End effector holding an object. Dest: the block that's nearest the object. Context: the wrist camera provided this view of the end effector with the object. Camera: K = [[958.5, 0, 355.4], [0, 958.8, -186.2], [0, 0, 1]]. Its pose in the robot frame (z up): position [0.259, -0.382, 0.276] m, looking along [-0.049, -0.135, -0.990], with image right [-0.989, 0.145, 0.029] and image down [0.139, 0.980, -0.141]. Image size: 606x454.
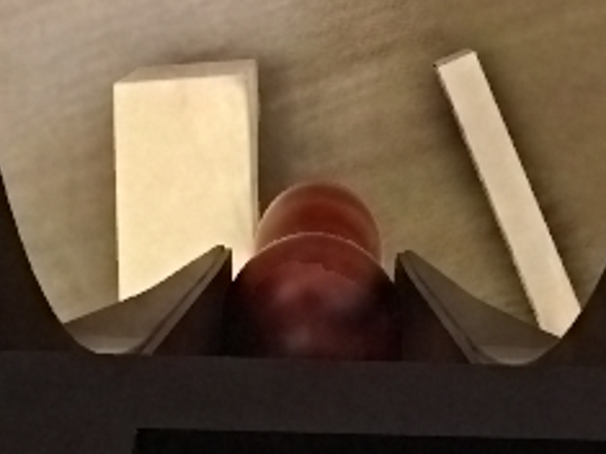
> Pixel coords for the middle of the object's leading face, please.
(318, 243)

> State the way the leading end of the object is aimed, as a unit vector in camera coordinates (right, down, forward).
[-0.02, 0.16, 0.99]

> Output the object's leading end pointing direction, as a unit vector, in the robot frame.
[-0.01, 0.02, -1.00]

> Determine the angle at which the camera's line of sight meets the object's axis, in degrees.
15 deg

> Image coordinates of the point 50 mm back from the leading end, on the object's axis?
(311, 342)

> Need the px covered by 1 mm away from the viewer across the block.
5.0

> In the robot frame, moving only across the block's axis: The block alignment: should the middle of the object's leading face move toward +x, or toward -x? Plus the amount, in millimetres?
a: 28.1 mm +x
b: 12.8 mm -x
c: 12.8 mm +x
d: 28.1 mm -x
a

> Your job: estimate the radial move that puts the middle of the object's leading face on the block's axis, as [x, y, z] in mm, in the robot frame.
[28.1, -2.9, 0.0]

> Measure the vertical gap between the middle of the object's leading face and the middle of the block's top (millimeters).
15.6 mm

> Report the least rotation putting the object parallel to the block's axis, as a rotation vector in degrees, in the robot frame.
[-1, -1, 0]

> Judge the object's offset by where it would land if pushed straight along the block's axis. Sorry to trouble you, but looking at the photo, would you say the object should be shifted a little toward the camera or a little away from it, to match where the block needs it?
away

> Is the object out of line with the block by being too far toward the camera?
Yes

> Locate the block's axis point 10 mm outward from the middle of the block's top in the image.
(178, 242)

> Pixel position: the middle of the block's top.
(185, 228)
